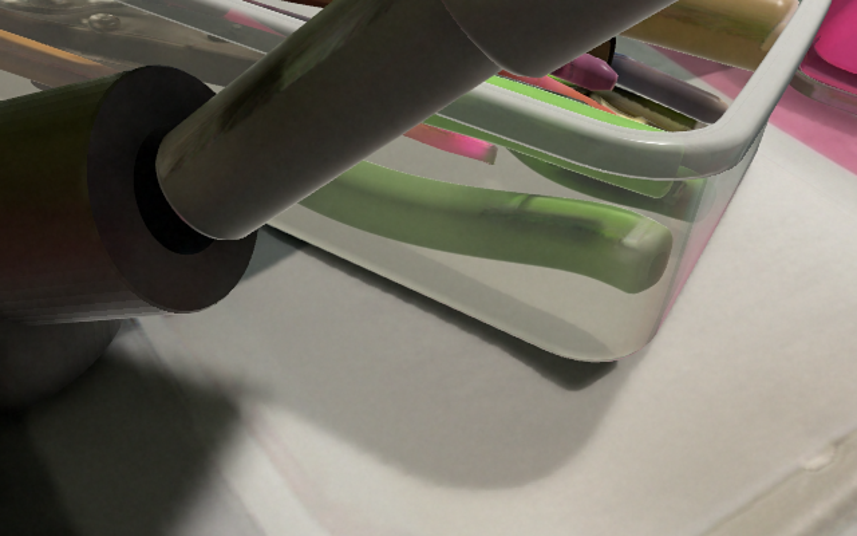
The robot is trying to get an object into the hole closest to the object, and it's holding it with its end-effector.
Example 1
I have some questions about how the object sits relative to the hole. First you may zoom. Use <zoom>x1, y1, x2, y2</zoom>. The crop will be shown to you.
<zoom>90, 0, 620, 530</zoom>
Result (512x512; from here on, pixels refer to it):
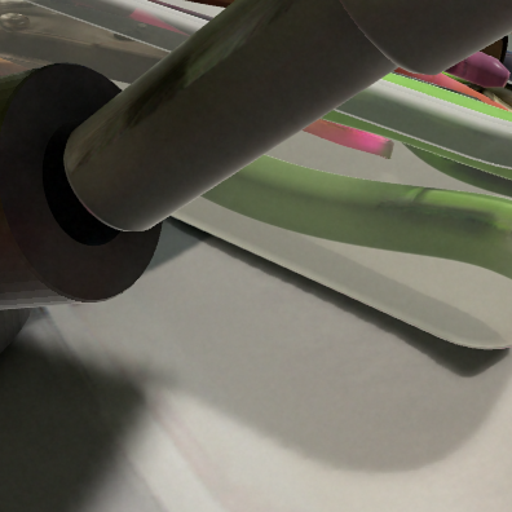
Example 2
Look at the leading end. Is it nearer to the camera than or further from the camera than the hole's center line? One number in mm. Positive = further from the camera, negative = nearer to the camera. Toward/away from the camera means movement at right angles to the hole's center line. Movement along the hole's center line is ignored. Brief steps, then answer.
Leading end at (110, 181), hole at (89, 182)
Gap along the axis ≈ 4.5 mm
Pushed straight in, it lands at (90, 184)
Its miss has a component of 0.5 px further from the camera
Scale that way ≈ 3.95 px/mm
Offset = 0.5 / 3.95 = 0.1 mm
Final answer: 0.1
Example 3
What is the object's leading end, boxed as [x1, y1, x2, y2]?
[59, 128, 156, 235]
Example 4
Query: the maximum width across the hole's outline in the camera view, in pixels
128 px
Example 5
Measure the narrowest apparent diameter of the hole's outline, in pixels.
87 px
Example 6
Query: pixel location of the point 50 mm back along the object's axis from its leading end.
(333, 18)
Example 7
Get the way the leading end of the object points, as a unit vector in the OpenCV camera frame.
[-0.76, 0.43, 0.48]
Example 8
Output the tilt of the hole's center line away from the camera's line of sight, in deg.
48 degrees
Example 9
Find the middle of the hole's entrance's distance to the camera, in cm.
16.9 cm
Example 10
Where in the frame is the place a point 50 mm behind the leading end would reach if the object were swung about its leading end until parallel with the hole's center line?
(372, 140)
